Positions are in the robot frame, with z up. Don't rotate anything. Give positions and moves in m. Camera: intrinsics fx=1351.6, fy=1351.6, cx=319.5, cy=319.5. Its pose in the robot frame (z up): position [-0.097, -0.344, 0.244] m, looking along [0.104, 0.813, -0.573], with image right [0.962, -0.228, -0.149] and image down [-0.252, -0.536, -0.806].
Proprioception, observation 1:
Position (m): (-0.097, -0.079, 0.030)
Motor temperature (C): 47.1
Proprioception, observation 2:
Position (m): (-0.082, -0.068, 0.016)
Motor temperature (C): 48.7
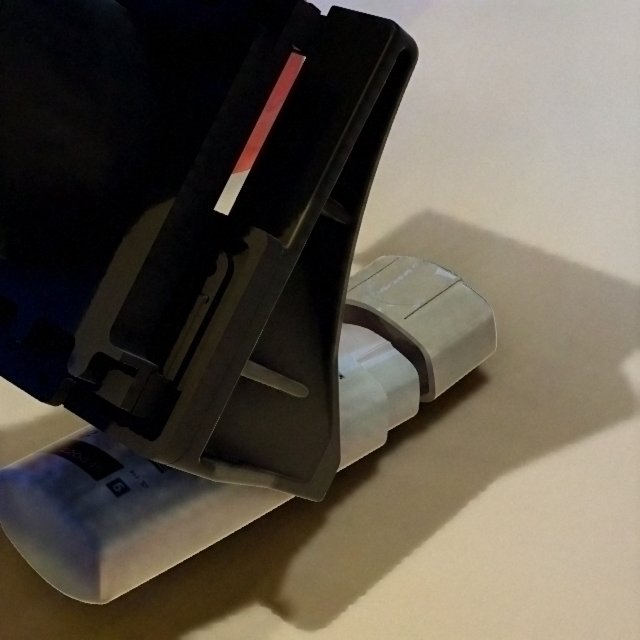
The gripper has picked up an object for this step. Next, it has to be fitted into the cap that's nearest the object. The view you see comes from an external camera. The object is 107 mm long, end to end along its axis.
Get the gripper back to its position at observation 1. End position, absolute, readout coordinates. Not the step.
(-0.097, -0.079, 0.030)
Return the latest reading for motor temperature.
48.7 C
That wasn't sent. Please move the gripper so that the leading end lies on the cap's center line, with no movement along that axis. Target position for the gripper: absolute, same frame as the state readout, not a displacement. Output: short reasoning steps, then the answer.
Now at (-0.082, -0.068, 0.016)
Move by (0.000, 0.001, 0.004)
x: -0.082 + 0.000 = -0.082
y: -0.068 + 0.001 = -0.067
z: 0.016 + 0.004 = 0.020
=> (-0.082, -0.067, 0.020)
